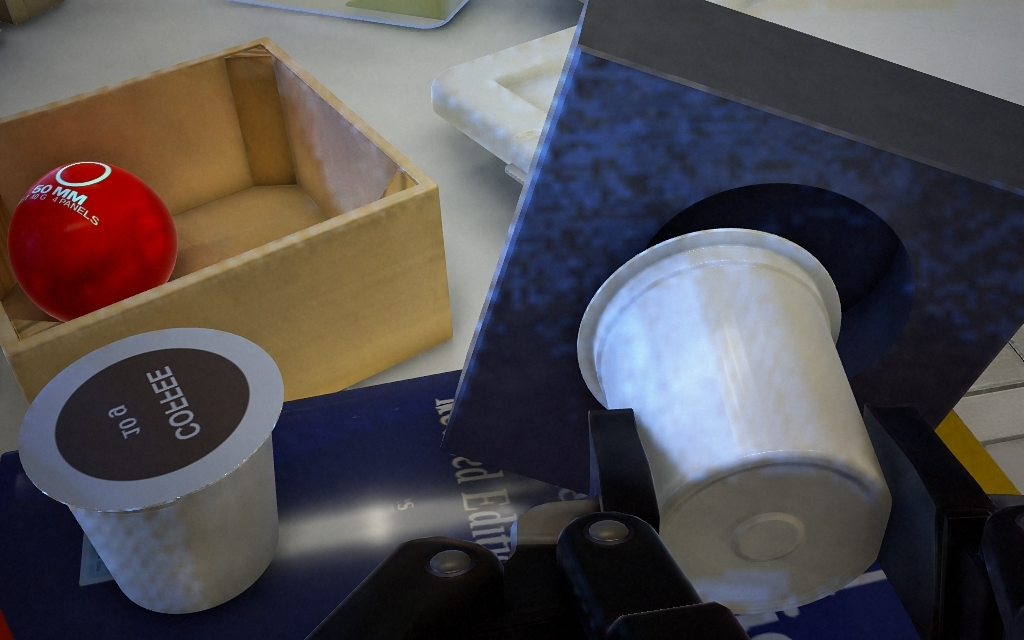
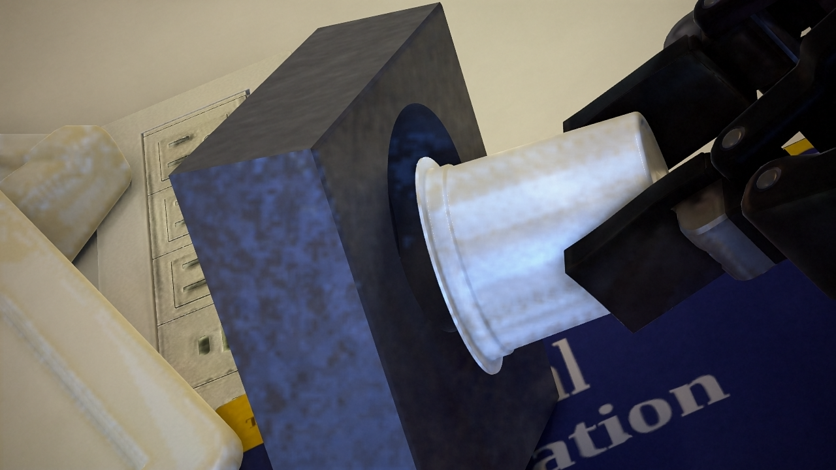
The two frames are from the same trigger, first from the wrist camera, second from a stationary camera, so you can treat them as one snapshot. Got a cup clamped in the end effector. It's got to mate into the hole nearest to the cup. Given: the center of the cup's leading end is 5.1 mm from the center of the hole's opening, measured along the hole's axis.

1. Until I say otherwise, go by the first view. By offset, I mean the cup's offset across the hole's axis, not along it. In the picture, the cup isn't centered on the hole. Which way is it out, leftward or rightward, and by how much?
Leftward, 10.8 mm
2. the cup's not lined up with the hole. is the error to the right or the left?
to the left
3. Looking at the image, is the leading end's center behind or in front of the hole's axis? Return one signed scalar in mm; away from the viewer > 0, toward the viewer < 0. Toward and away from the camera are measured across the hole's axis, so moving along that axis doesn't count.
4.9
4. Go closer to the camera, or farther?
Closer.
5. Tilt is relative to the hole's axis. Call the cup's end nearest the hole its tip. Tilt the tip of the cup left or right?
Right
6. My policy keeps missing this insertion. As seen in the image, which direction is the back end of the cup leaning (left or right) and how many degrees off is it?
Right, 12 degrees
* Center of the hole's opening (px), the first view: (769, 299)
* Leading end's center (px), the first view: (707, 338)
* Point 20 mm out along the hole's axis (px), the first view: (771, 375)
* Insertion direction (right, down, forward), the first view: [0.16, -0.65, 0.74]
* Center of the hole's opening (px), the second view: (435, 217)
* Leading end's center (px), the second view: (458, 265)
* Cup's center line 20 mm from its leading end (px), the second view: (546, 237)
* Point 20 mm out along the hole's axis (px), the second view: (522, 202)
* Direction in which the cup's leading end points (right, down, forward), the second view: [-0.92, 0.31, 0.23]
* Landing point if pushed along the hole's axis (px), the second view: (436, 269)
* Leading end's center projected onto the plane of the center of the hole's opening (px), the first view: (708, 319)
